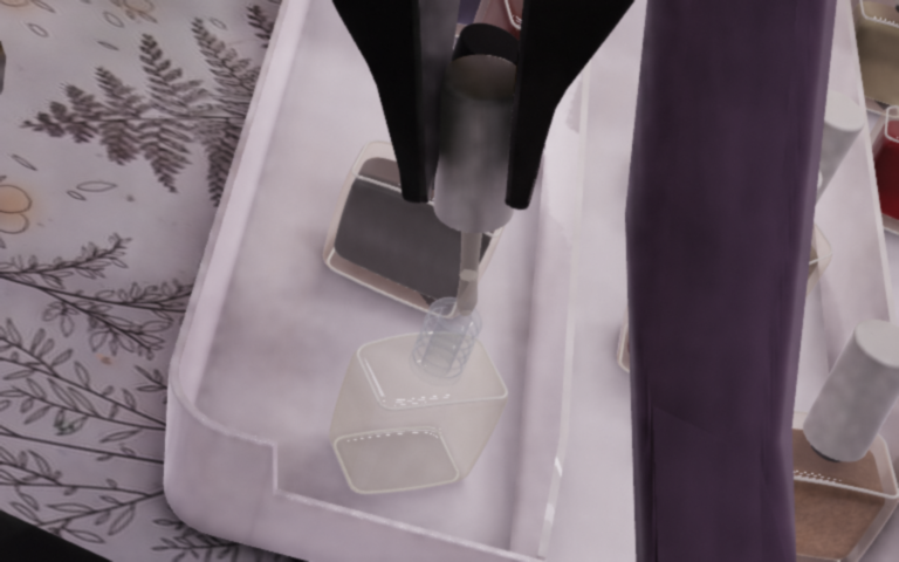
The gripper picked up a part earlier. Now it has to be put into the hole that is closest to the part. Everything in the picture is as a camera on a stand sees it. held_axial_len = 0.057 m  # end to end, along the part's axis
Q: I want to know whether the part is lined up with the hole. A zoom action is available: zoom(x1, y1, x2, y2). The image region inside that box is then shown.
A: zoom(370, 190, 560, 380)
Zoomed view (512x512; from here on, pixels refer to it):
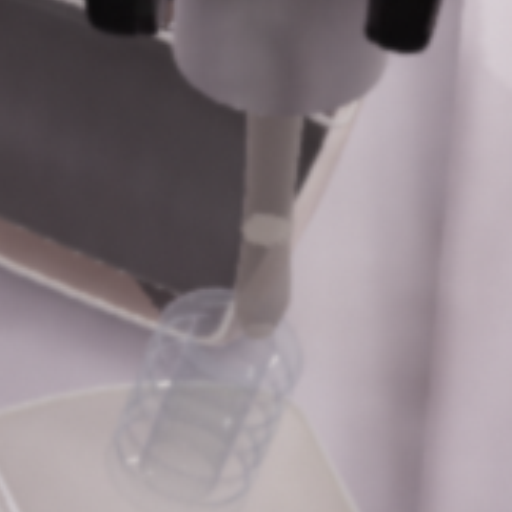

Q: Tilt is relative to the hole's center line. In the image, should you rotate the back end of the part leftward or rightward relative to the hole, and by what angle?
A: Rightward, 14°

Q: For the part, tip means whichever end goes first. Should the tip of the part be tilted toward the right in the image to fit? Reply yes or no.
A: no
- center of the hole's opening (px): (234, 336)
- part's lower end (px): (259, 330)
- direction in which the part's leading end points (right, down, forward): [-0.05, 0.75, 0.66]
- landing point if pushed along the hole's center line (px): (253, 346)
